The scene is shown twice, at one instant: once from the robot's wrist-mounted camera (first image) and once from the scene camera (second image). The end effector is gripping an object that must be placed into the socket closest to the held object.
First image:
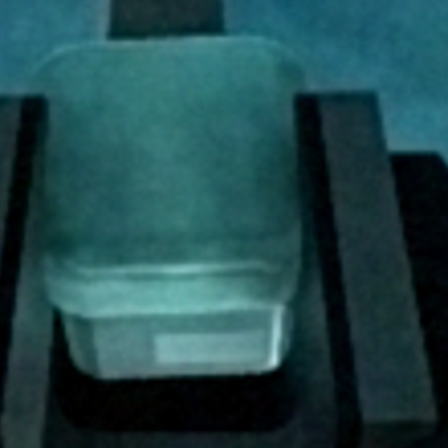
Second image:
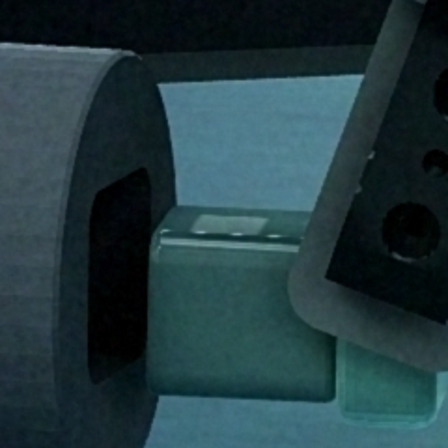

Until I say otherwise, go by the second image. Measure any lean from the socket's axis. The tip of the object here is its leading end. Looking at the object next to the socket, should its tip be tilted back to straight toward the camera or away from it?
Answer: Its tip should be tilted back away from the camera.
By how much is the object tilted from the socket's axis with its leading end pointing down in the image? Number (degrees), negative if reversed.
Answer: 1.0
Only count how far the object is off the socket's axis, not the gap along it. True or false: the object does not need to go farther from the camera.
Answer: True
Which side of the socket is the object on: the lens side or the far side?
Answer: the far side
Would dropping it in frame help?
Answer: No
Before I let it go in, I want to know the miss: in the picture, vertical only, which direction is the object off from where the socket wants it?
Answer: Down
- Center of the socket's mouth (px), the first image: (177, 332)
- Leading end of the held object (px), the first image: (178, 294)
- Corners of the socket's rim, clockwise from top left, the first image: (58, 236), (288, 243), (302, 432), (55, 429)
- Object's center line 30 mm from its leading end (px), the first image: (168, 155)
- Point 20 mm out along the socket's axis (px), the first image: (202, 253)
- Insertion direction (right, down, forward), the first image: [-0.12, 0.49, 0.87]
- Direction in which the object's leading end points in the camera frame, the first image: [0.03, 0.50, 0.87]
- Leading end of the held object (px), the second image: (158, 299)
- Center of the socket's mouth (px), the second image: (119, 275)
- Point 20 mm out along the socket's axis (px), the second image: (295, 286)
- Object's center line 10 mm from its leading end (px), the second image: (248, 303)
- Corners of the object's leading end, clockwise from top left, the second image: (172, 199), (168, 362), (144, 400), (148, 233)
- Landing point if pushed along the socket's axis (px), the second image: (120, 296)
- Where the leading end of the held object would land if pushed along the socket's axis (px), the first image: (173, 310)
